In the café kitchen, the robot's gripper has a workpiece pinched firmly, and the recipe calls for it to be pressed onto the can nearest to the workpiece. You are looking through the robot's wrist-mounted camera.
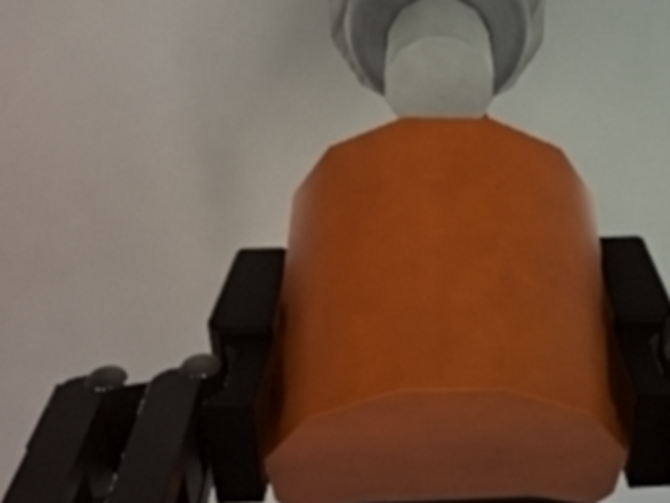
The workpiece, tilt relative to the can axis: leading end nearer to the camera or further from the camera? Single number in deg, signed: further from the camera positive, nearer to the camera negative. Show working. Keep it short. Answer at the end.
If it were straight, the workpiece would be seen about 32° from end-on
It's seen about 51° from end-on
Its tail end leans 51 - 32 = 19° further from the camera, so its leading end points nearer to the camera
=> -19
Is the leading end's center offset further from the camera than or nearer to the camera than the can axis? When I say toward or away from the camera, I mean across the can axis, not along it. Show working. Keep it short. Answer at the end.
Leading end at [444, 218], can at [439, 88]
Gap along the axis ≈ 30.2 mm
Pushed straight on, it lands at [442, 124]
Its miss has a component of 36.1 px further from the camera
Scale that way ≈ 5.37 px/mm
Offset = 36.1 / 5.37 = 6.7 mm
=> further
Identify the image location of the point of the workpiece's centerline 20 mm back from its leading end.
[445, 336]
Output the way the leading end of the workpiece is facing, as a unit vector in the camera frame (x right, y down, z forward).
[-0.05, -0.76, 0.64]
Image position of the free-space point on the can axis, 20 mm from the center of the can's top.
[440, 144]
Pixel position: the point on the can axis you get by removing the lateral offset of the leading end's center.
[440, 177]
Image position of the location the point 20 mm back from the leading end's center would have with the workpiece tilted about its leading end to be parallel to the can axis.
[445, 301]
